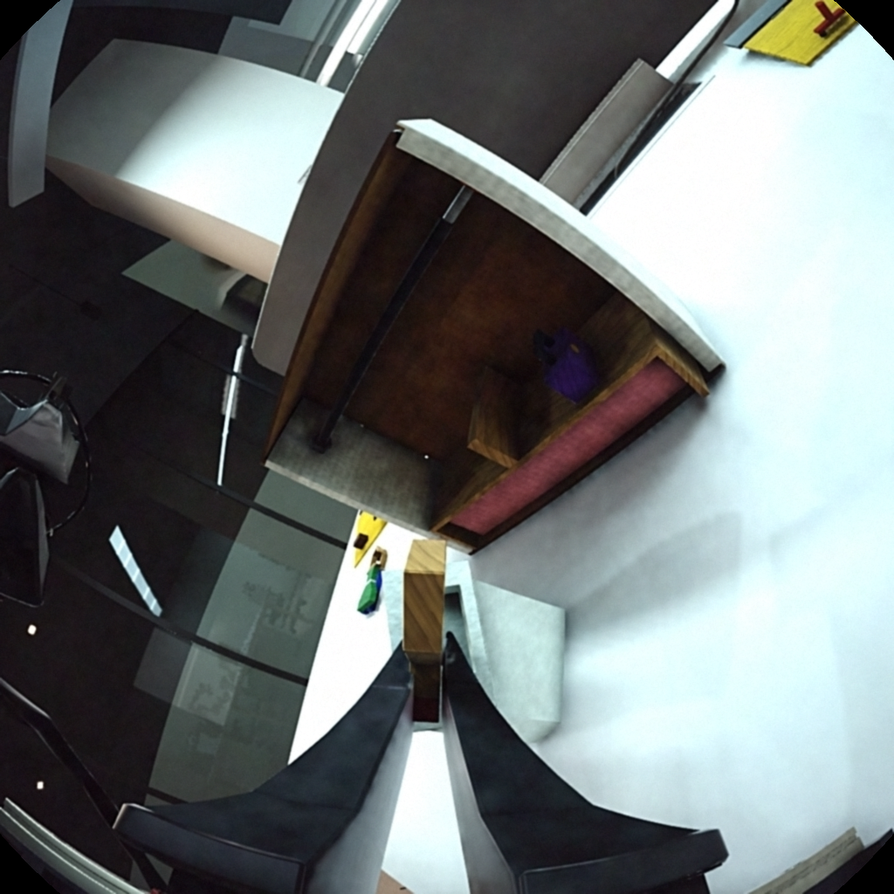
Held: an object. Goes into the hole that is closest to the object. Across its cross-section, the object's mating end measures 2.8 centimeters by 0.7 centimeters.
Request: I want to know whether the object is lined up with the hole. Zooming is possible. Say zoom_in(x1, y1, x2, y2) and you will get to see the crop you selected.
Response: zoom_in(360, 560, 570, 770)
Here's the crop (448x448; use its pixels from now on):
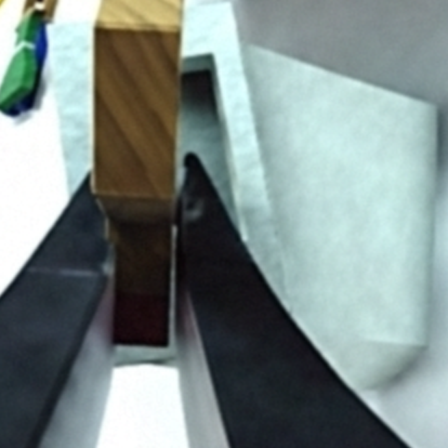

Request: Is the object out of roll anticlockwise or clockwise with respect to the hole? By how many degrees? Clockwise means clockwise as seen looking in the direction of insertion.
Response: Clockwise, 12 deg

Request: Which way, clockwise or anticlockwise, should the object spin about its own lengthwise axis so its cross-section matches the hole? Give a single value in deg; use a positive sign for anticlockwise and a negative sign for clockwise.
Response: 12

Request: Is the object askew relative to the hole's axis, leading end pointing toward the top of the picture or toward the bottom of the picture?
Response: Down

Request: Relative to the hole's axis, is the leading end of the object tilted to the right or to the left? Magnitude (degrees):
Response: 0 deg

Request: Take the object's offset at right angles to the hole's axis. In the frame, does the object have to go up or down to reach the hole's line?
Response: It has to go up in the frame.

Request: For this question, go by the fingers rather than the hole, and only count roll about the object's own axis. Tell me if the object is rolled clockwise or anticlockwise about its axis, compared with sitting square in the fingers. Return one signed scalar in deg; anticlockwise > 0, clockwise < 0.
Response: -1

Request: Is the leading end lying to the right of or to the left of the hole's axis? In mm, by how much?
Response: Left, 7.0 mm

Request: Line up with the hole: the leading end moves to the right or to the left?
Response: Right
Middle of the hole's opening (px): [197, 150]
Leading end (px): [151, 175]
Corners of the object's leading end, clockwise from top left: [132, 82], [180, 85], [171, 271], [120, 268]
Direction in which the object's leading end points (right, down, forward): [-0.02, 0.62, 0.79]
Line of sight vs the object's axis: 11 deg

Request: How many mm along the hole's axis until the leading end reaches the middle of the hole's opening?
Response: Hard to tell when looking along the axis: probably 7 to 22 mm. A side view would settle it.
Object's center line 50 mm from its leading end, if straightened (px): [140, 117]
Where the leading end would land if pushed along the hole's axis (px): [153, 183]
